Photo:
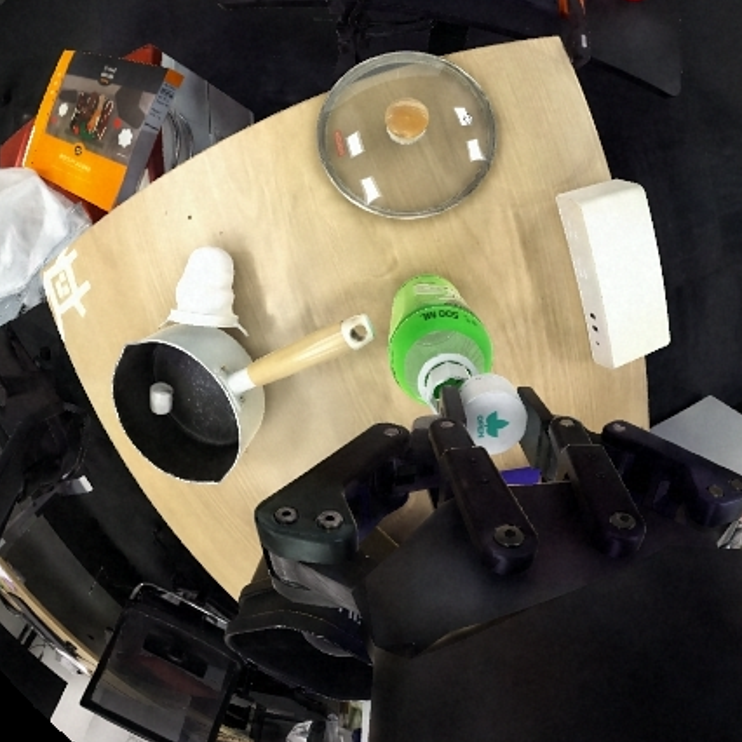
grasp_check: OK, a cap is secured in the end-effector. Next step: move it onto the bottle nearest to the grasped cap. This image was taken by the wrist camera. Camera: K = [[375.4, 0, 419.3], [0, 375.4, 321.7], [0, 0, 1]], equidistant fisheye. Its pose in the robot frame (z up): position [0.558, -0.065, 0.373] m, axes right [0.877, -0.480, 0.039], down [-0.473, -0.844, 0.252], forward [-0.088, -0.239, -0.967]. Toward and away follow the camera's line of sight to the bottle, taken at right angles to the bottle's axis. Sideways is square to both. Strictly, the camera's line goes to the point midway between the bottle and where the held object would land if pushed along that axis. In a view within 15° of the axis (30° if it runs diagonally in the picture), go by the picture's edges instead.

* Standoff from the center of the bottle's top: 9.2 mm
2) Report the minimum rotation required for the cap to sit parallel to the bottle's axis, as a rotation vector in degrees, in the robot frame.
[3, 2, 0]
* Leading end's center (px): (485, 403)
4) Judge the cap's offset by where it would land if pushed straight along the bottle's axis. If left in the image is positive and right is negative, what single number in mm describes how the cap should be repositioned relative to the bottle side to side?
+13.4 mm
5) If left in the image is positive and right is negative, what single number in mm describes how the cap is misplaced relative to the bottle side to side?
-13.4 mm
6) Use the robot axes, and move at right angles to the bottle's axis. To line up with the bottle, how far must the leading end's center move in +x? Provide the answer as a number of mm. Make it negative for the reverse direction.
-12.8
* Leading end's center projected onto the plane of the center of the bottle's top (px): (481, 395)
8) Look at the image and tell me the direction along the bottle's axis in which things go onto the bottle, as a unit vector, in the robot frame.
[0.00, 0.00, -1.00]
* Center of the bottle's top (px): (452, 398)
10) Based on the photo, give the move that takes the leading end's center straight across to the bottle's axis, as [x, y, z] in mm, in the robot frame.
[-12.8, 5.4, 0.0]
